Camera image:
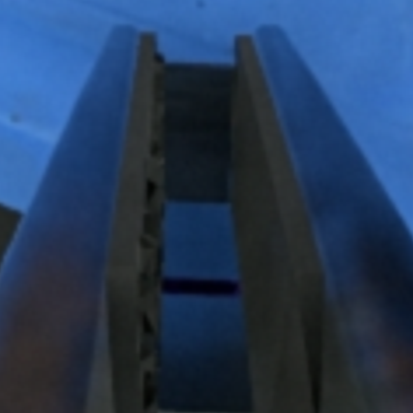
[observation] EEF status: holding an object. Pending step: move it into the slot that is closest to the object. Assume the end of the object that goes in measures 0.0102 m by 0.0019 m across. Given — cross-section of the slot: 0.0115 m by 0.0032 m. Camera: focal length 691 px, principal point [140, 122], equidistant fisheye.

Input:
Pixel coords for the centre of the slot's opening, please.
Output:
[197, 286]
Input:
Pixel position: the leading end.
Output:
[195, 202]
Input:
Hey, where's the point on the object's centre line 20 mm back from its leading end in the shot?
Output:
[199, 64]
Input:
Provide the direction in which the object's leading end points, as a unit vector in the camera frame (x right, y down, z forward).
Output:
[0.01, 0.90, 0.44]
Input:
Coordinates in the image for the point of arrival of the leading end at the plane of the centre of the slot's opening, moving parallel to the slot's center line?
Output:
[193, 277]
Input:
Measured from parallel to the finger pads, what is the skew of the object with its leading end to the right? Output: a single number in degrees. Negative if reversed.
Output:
-1
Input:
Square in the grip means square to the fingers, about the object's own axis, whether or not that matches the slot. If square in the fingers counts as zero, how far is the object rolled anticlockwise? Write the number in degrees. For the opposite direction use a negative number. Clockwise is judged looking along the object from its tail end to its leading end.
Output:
-4
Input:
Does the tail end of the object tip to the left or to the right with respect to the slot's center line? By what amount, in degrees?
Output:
0°
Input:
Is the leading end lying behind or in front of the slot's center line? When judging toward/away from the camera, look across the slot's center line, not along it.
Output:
Behind
